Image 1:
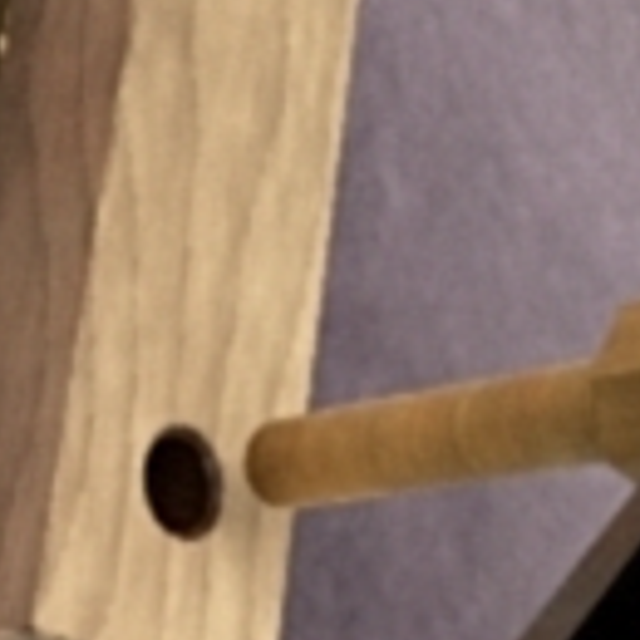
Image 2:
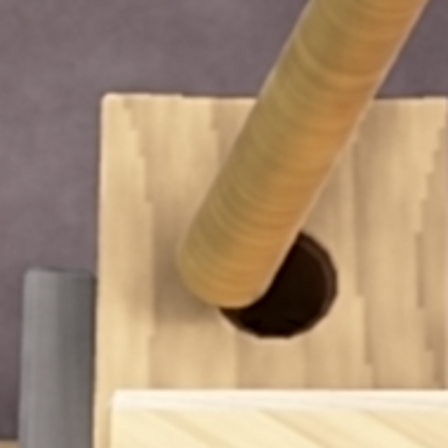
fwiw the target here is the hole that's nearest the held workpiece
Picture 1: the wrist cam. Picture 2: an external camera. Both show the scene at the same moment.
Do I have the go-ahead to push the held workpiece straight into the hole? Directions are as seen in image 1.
No. Swing the held workpiece's rear end 19° further from the camera, pivoting on its leading end. Shift the held workpiece 4.0 mm nearer to the camera. Then slide it straight in.
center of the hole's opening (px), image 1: (185, 482)
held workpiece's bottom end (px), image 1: (272, 465)
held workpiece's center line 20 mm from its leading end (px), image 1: (442, 437)
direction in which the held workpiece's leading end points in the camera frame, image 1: [-0.67, 0.12, 0.73]
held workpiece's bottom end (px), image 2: (216, 278)
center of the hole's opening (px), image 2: (274, 281)
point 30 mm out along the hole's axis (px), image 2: (274, 54)
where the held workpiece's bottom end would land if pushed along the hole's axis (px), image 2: (216, 307)
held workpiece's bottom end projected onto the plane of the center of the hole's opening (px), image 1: (225, 473)
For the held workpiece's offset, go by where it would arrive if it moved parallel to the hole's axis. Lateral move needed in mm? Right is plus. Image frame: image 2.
3.6 mm
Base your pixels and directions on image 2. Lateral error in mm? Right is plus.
-3.6 mm
